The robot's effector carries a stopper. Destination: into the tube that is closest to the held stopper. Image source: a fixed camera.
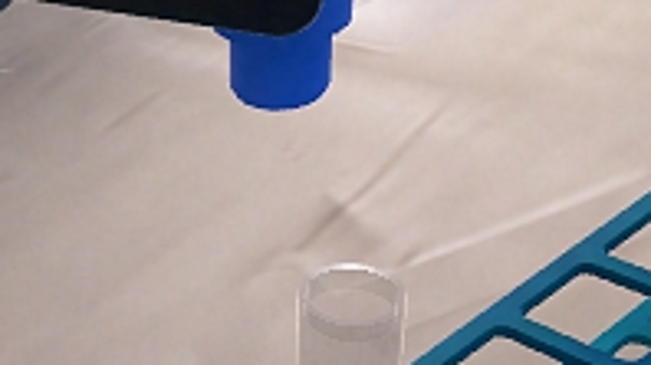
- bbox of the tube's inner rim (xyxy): [305, 269, 398, 321]
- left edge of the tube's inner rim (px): (305, 292)
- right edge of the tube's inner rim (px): (399, 296)
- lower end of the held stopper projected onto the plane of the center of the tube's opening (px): (278, 293)
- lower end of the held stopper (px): (279, 90)
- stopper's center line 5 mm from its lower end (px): (279, 46)
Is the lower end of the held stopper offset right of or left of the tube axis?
left
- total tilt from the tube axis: 1 degree
